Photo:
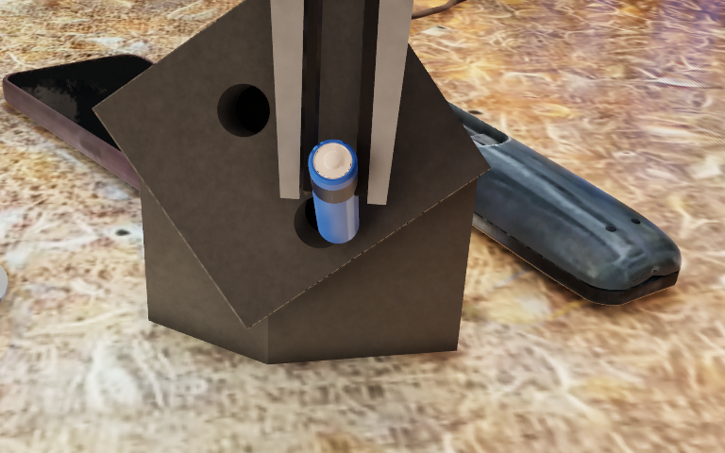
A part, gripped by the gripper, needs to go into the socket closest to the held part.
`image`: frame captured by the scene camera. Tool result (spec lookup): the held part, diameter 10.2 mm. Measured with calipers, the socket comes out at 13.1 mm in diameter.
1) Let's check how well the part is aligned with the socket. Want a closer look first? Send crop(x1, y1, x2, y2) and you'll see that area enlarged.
crop(230, 160, 430, 360)
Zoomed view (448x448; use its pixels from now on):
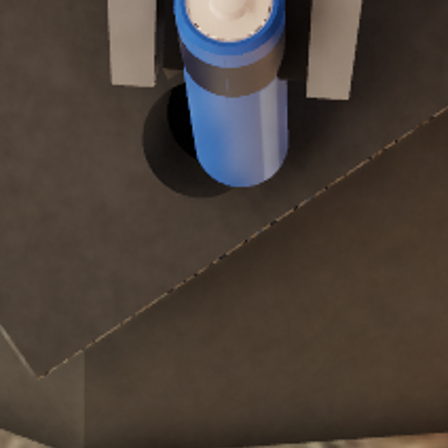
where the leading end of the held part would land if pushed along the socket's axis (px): (243, 142)
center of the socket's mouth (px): (200, 139)
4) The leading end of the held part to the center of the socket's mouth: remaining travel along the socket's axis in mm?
Unclear from nearly end-on: roughly 0 to 11 mm. A side view would help.
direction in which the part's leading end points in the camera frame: [0.00, 0.31, 0.95]
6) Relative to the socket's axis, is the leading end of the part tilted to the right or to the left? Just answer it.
left
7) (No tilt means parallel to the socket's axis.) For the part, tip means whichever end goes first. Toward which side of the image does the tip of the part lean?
Left
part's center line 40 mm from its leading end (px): (229, 8)
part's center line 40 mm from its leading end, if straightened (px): (209, 202)
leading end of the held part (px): (241, 145)
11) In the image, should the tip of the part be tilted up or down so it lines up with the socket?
up
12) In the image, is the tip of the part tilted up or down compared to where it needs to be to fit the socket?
down
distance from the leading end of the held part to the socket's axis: 4.8 mm
